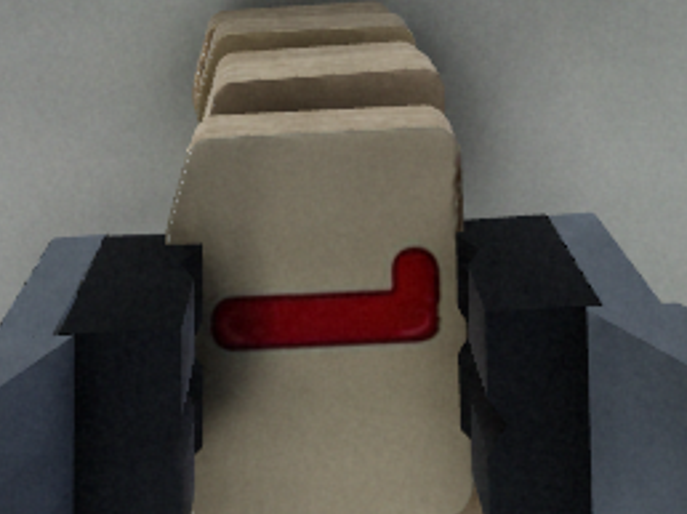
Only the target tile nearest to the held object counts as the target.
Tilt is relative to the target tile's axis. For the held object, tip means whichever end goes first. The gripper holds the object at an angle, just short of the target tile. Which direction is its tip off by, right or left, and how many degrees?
Right, 4 degrees
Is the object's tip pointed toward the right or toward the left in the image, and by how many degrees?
Toward the right, 4°
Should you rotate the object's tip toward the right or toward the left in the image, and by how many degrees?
Toward the left, 4°
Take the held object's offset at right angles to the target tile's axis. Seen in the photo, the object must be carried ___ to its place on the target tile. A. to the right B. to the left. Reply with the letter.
A
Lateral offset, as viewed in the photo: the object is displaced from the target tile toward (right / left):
Left
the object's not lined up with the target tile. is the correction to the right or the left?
to the right
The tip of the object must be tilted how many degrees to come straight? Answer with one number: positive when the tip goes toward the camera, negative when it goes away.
+5°
